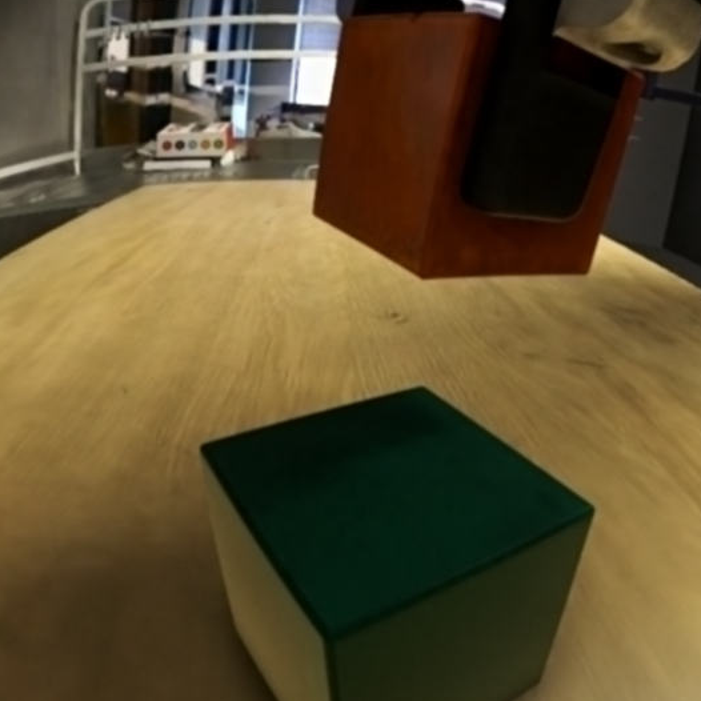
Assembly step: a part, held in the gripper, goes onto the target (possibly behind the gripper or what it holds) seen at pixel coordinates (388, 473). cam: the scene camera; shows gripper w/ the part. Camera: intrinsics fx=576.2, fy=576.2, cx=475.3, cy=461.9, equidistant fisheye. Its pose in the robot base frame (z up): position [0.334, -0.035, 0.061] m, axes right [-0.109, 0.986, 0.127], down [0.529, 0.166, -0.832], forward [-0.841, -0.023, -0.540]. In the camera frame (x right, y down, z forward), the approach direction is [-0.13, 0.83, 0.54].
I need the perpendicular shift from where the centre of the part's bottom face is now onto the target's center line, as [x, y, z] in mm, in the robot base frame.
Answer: [30.9, -1.7, 0.0]
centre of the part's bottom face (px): (447, 241)
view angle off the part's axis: 76°
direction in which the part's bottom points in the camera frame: [-0.21, 0.80, 0.57]
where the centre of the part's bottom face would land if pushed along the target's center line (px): (430, 393)
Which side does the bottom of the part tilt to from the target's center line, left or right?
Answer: left
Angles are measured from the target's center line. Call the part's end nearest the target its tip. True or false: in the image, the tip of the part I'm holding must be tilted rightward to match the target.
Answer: True
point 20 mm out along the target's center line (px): (394, 360)
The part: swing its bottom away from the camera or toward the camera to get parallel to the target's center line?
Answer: toward
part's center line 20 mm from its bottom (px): (469, 139)
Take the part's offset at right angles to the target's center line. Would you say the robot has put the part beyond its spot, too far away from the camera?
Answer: Yes
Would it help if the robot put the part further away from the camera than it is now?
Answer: No
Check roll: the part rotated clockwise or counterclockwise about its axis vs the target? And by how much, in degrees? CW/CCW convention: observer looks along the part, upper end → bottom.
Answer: 0°
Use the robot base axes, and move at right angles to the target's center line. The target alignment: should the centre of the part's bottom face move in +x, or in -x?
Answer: +x
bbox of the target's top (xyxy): [196, 383, 601, 639]
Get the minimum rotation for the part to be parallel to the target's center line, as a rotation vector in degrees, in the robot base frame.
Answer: [5, -2, 0]
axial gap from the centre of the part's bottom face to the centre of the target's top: 32.3 mm
